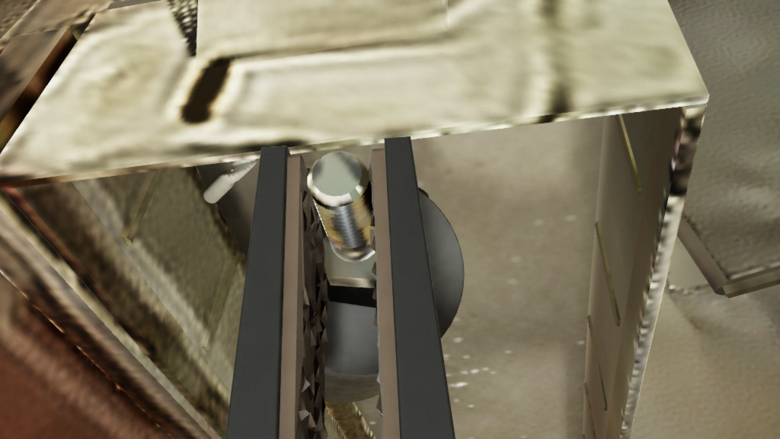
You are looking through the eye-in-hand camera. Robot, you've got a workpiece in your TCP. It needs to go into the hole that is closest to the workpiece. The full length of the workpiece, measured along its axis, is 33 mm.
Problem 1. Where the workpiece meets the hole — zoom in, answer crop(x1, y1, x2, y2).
crop(220, 100, 440, 320)
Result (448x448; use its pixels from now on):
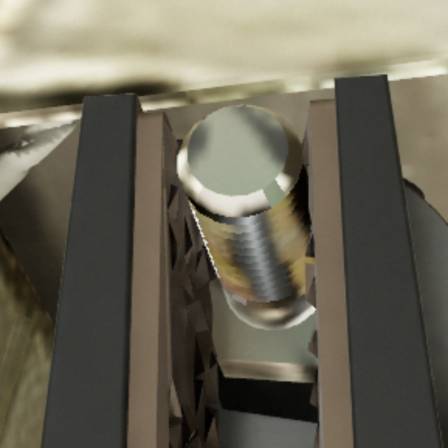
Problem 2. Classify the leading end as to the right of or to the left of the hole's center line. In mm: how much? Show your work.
Leading end at (281, 305), hole at (283, 335)
Gap along the axis ≈ 8.1 mm
Pushed straight in, it lands at (274, 332)
Its miss has a component of 9.7 px to the left
Scale that way ≈ 9.52 px/mm
Offset = 9.7 / 9.52 = 1.0 mm
Answer: 1.0 mm left
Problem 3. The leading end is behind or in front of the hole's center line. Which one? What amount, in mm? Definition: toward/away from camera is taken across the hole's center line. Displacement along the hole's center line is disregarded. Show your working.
Leading end at (281, 305), hole at (283, 335)
Gap along the axis ≈ 8.1 mm
Pushed straight in, it lands at (274, 332)
Its miss has a component of 0.3 px away from the viewer
Scale that way ≈ 8.99 px/mm
Offset = 0.3 / 8.99 = 0.0 mm
Answer: 0.0 mm
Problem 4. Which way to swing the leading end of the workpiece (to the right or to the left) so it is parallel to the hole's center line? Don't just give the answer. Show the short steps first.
Leading end at (281, 305)
30 mm back along its center line: (243, 170)
If it were straight, that would be at (318, 174)
The difference has a component of 73.6 px to the left
At about 12.76 px/mm, that's 73.6 / 12.76 = 5.8 mm
Its back end leans asin(5.8 / 30) = 11° that way, so its leading end points to the right
Answer: left
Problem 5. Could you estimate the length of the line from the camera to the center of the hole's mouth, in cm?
13.8 cm
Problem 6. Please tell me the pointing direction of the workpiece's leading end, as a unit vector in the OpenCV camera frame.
[0.06, 0.40, 0.92]
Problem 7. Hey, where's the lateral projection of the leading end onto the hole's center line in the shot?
(291, 308)
